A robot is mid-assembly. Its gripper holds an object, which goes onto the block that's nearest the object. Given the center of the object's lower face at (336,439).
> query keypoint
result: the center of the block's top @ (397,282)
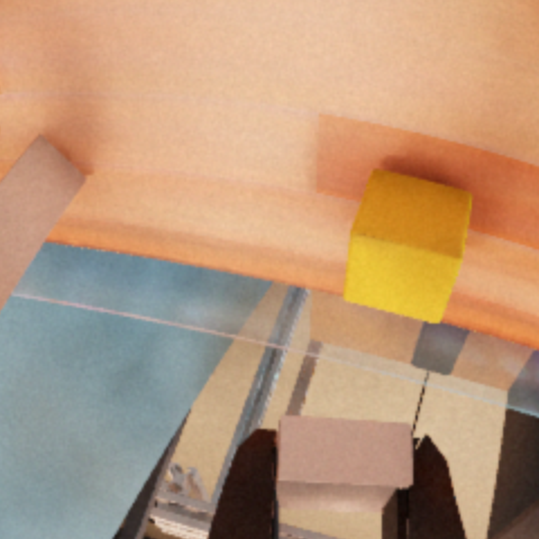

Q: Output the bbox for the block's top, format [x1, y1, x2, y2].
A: [341, 231, 463, 326]
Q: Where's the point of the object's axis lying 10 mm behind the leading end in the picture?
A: (336,480)
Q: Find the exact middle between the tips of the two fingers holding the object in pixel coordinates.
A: (336,445)
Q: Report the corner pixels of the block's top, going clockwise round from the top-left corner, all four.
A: (349,231), (463,260), (439,326), (341,301)
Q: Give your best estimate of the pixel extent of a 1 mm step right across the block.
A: 3.7
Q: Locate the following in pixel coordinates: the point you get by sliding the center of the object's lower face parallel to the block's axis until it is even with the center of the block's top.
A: (378,287)
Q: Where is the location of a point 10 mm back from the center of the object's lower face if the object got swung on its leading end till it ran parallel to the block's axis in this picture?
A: (325,477)
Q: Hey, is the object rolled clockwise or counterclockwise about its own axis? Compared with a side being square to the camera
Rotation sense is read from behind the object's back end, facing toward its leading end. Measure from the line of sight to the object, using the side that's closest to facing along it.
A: Clockwise
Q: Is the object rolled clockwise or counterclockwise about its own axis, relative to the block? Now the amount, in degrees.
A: Clockwise, 6°
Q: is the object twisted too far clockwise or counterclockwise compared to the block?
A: clockwise
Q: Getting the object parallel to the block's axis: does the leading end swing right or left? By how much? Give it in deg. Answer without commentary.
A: Right, 14°
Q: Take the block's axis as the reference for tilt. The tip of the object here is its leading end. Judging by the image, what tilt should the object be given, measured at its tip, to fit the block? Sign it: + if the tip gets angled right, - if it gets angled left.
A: 14°
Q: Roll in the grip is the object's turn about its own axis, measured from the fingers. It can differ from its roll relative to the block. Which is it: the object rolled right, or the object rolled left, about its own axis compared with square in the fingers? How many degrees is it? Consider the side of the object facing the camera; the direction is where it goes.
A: Right, 6°
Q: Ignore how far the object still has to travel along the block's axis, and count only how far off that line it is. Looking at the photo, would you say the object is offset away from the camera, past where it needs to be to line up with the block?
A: Yes
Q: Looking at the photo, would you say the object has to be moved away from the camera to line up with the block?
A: No
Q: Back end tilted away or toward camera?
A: away
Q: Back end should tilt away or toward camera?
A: toward
